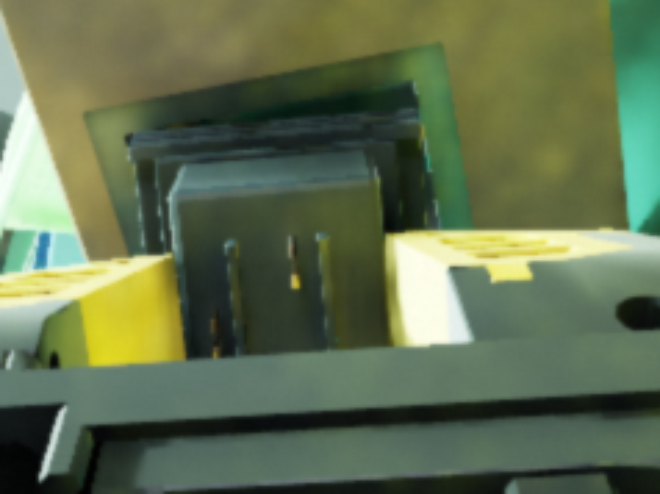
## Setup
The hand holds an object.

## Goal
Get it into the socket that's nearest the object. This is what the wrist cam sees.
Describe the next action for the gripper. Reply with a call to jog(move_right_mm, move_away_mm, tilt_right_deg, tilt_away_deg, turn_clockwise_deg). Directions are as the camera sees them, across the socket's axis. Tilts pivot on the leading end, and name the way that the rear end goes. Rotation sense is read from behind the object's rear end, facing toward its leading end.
jog(1.9, 1.0, 1, 20, -7)
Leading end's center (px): (286, 262)
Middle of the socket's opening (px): (297, 232)
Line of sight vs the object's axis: 16.6°
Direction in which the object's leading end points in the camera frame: [0.06, -0.19, 0.98]
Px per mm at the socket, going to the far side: 5.1
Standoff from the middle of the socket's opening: 9.3 mm
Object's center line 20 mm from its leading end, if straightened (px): (290, 346)
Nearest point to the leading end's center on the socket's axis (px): (299, 266)
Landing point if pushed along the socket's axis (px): (285, 227)
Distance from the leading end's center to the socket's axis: 2.1 mm
